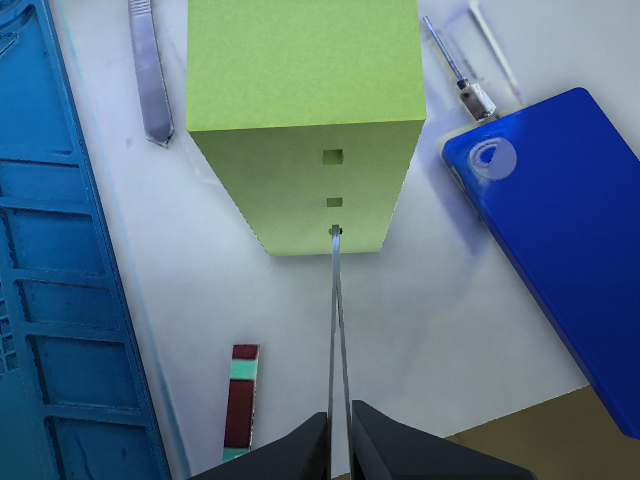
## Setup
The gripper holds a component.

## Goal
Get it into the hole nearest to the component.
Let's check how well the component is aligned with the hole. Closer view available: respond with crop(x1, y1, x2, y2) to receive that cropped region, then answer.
crop(250, 170, 420, 340)
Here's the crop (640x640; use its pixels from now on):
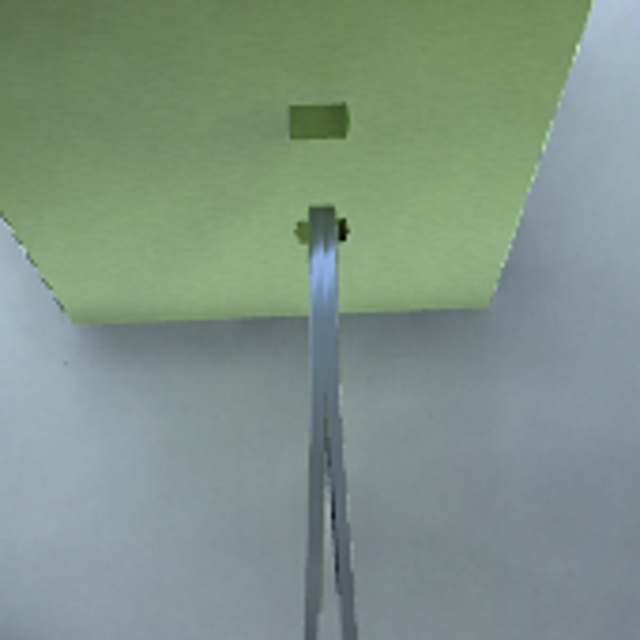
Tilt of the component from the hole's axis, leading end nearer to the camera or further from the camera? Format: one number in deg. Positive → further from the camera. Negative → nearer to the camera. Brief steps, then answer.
If it were straight, the component would be seen about 76° from end-on
It's seen about 68° from end-on
Its back end leans 76 - 68 = 8° nearer to the camera, so its leading end points further from the camera
Answer: +8
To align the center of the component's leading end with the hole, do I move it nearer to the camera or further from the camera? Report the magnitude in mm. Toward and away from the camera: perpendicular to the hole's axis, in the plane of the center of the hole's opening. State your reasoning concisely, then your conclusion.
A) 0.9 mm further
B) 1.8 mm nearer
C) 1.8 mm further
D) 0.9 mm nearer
Leading end at (321, 211), hole at (317, 122)
Gap along the axis ≈ 8.0 mm
Pushed straight in, it lands at (317, 116)
Its miss has a component of 6.4 px nearer to the camera
Scale that way ≈ 3.56 px/mm
Offset = 6.4 / 3.56 = 1.8 mm
Answer: C
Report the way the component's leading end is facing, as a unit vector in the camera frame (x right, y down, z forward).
[-0.01, -0.94, 0.35]
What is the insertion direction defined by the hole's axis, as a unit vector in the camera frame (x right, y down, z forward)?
[-0.04, -0.97, 0.22]
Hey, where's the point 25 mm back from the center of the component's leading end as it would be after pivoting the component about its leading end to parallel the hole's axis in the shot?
(336, 525)
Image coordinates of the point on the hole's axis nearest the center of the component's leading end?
(322, 217)
